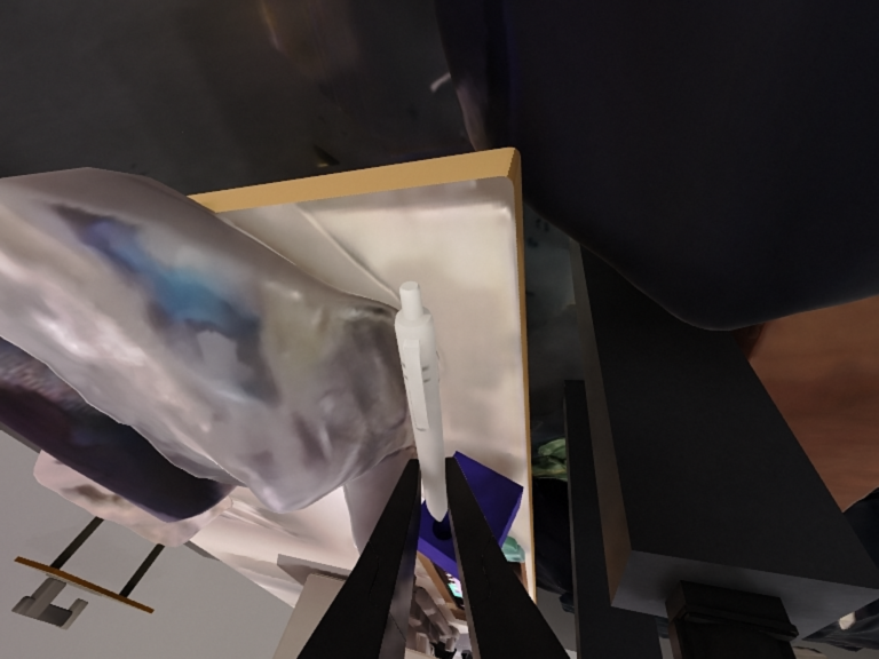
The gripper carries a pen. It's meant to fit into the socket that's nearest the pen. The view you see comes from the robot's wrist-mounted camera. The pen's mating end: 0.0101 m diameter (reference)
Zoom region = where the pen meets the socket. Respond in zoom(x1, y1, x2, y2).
zoom(380, 470, 500, 590)
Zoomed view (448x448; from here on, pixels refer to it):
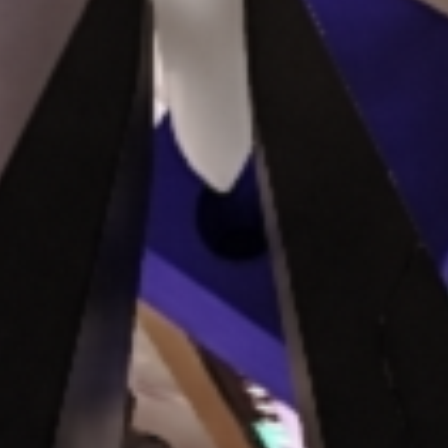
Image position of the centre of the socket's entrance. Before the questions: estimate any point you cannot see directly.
(238, 213)
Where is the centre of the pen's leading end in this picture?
(223, 190)
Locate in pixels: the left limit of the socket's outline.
(195, 221)
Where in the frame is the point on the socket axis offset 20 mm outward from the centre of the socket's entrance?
(230, 151)
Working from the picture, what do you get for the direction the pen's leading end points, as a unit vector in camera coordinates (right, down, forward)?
[0.05, 0.75, 0.66]
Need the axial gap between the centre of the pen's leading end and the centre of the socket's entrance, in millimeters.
8.3 mm
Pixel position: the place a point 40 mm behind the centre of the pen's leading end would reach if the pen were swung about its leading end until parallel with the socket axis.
(204, 46)
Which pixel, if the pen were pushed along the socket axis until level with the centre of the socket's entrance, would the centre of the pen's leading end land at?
(227, 214)
